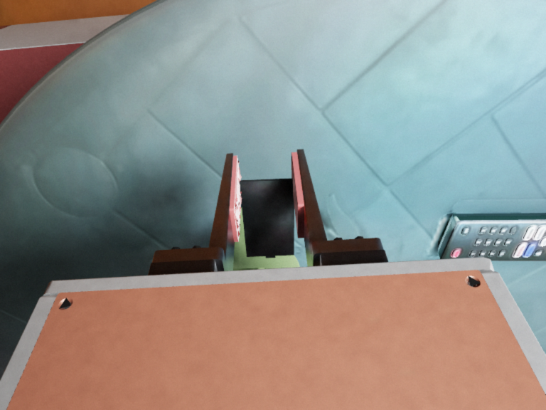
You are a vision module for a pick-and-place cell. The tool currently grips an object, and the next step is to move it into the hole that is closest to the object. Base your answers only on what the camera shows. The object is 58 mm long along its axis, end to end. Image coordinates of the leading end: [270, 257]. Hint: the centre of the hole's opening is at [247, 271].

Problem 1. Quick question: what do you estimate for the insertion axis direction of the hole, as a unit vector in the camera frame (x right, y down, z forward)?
[0.03, 0.83, 0.56]

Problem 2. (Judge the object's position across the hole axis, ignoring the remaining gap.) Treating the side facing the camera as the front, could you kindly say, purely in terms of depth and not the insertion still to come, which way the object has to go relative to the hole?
Toward the back

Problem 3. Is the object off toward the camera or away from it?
toward

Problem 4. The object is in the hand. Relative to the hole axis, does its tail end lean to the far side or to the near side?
Near side

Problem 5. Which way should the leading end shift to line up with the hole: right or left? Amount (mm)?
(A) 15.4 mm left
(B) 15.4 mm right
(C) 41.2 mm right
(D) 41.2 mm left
A

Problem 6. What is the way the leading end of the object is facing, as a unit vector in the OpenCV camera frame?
[0.03, 0.79, 0.61]

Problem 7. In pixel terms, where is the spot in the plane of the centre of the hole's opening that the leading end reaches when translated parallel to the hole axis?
[272, 291]

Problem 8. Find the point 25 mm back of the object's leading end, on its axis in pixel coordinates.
[269, 225]
